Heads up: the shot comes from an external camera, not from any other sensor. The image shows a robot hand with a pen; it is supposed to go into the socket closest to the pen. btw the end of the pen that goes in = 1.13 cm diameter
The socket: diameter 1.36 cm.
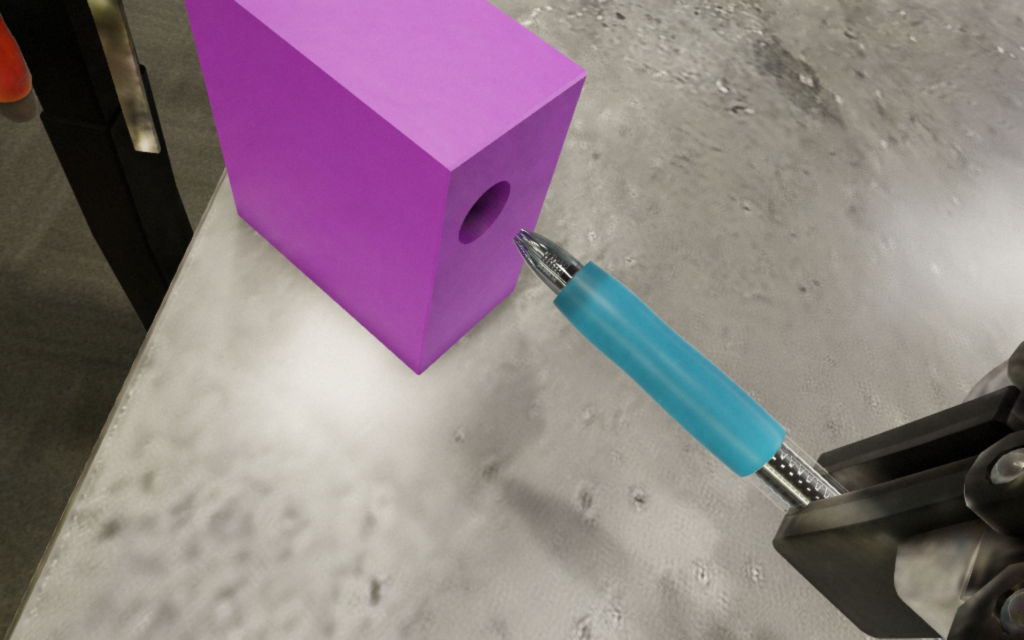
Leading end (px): [518, 234]
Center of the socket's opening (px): [484, 213]
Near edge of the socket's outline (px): [473, 204]
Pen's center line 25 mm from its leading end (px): [628, 332]
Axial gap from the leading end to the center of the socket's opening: 7.6 mm
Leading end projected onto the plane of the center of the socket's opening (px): [485, 208]

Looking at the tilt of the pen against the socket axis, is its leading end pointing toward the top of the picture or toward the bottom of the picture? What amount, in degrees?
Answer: Up, 3°

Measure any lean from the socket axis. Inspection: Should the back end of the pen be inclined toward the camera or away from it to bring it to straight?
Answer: The back end should be inclined 7° toward the camera.

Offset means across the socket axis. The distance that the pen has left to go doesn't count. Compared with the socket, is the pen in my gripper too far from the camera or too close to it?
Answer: It's too close to the camera.

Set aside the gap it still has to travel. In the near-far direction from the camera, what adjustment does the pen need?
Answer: Move it farther from the camera.

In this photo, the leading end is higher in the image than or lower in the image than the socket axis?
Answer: Higher

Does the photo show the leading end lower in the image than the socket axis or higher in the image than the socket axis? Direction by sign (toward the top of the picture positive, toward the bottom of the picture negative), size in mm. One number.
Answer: 0.8
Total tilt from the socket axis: 7°
